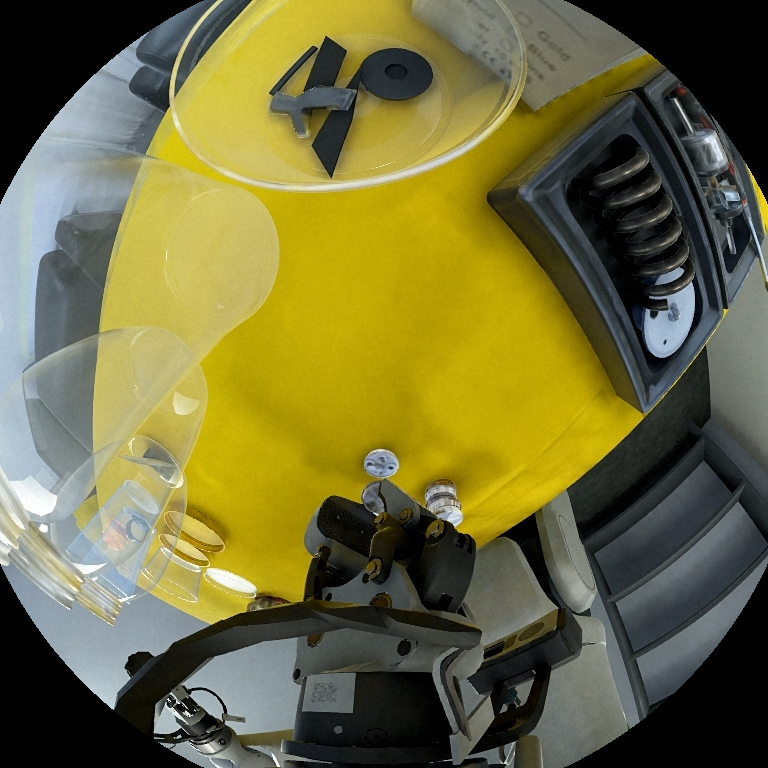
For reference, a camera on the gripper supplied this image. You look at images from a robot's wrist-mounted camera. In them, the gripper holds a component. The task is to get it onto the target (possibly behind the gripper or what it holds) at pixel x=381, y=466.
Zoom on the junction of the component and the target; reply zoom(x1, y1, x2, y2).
zoom(340, 430, 450, 540)
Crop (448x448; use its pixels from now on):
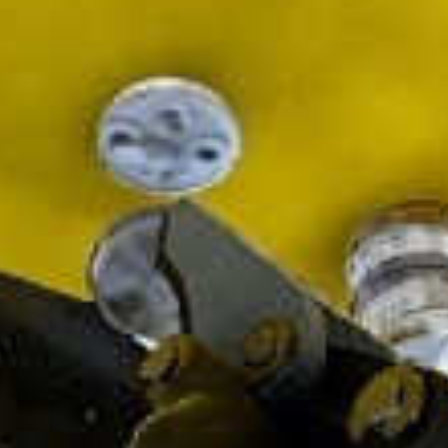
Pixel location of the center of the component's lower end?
(167, 264)
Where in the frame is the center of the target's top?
(168, 148)
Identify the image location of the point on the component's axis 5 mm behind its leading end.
(167, 284)
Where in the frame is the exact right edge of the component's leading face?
(247, 264)
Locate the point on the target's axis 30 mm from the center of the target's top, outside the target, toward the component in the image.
(167, 275)
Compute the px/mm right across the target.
5.5
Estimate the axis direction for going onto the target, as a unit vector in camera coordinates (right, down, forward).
[0.00, -0.48, 0.88]
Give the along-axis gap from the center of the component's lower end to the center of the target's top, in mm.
29.0 mm
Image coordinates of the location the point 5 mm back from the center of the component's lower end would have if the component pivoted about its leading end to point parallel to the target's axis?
(167, 288)
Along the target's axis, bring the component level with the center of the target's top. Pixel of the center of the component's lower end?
(168, 142)
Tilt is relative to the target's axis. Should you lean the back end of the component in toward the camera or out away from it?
away
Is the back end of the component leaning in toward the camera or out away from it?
toward
